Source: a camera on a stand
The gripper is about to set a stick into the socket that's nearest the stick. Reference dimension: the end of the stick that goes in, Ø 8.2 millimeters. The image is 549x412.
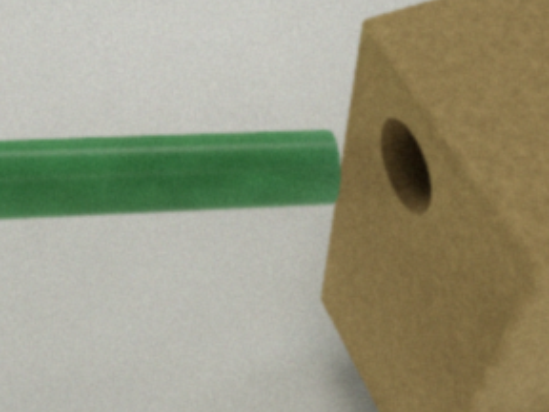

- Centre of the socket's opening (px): [404, 166]
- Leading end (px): [329, 167]
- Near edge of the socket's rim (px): [425, 160]
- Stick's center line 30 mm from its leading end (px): [43, 180]
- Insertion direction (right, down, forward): [0.94, -0.28, 0.19]
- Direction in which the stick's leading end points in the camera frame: [0.99, -0.04, 0.14]
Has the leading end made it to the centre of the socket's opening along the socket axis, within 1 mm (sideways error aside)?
No
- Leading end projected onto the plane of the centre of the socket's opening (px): [430, 135]
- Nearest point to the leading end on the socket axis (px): [311, 196]
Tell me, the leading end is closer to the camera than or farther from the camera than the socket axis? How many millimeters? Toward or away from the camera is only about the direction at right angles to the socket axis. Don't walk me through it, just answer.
Closer, 9.3 mm
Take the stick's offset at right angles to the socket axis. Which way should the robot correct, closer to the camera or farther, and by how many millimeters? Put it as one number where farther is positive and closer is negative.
+9.3 mm
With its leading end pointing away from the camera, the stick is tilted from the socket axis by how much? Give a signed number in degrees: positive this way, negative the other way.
-1
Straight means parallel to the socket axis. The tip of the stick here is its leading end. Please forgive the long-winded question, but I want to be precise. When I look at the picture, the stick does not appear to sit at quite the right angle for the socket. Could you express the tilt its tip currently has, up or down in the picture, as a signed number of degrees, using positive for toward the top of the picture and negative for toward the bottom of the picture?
-15°
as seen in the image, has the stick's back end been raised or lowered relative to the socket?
it's been raised.
